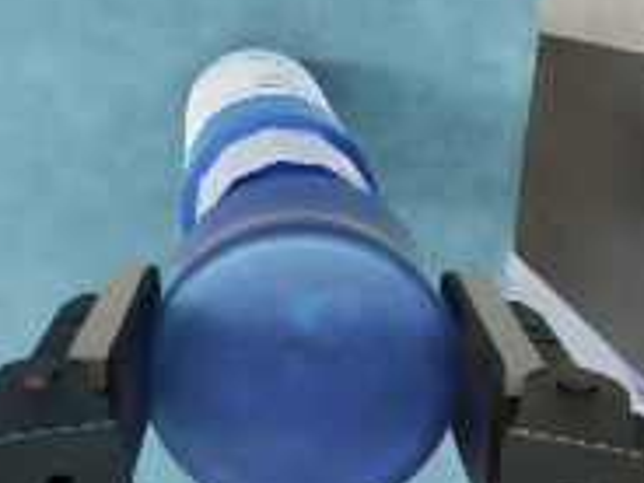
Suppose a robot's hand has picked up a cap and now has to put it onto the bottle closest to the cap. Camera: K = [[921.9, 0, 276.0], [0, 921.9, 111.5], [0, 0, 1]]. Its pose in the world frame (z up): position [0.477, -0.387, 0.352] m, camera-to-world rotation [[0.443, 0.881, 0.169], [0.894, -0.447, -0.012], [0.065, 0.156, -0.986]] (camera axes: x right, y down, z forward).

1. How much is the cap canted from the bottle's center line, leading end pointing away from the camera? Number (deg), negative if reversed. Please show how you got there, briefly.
If it were straight, the cap would be seen about 21° from end-on
It's seen about 23° from end-on
Its rear end leans 23 - 21 = 2° away from the camera, so its leading end points towards the camera
=> -2
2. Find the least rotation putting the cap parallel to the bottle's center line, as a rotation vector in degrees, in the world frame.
[-5, -1, 0]
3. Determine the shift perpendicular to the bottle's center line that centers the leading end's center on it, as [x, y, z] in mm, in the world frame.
[-3.1, 1.4, 0.0]
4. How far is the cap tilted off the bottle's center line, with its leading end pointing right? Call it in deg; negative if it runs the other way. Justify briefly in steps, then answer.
Leading end at [298, 295]
30 mm back along its center line: [300, 376]
If it were straight, that would be at [316, 366]
The difference has a component of 17.8 px left
At about 6.62 px/mm, that's 17.8 / 6.62 = 2.7 mm
Its rear end leans asin(2.7 / 30) = 5° that way, so its leading end points right
=> 5
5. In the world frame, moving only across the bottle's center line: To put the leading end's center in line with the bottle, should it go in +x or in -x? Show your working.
Move right ≈ 0.7 mm, along [0.21, 0.98, 0.00]
Move away from the camera ≈ -3.3 mm, along [0.98, -0.21, 0.00]
x: 0.7 × 0.21 + -3.3 × 0.98 = -3.1 mm
=> -x
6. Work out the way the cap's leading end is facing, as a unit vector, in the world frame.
[-0.01, 0.09, -1.00]
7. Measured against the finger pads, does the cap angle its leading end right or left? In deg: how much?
0°
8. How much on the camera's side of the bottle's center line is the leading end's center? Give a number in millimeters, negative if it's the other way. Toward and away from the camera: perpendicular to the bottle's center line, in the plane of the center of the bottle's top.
-3.3
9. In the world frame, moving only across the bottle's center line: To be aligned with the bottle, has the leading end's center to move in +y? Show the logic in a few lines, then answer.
Move right ≈ 0.7 mm, along [0.21, 0.98, 0.00]
Move away from the camera ≈ -3.3 mm, along [0.98, -0.21, 0.00]
y: 0.7 × 0.98 + -3.3 × -0.21 = 1.4 mm
=> Yes
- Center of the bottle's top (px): [290, 249]
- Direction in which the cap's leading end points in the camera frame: [0.01, -0.21, 0.98]
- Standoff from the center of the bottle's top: 17.3 mm
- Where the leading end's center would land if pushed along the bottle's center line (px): [291, 265]
